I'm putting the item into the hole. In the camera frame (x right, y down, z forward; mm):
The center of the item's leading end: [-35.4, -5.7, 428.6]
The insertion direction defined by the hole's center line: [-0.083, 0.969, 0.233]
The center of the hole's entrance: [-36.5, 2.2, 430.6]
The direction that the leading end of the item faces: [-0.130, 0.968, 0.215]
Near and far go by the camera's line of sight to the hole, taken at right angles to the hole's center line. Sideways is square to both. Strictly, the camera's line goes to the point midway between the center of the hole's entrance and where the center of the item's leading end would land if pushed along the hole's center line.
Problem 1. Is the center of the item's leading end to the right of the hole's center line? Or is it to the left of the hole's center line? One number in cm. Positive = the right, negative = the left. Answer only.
0.05

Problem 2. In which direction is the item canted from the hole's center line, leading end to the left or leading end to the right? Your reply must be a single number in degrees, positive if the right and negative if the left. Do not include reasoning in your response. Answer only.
-3

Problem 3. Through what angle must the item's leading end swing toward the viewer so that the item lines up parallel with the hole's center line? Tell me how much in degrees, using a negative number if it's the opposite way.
-1
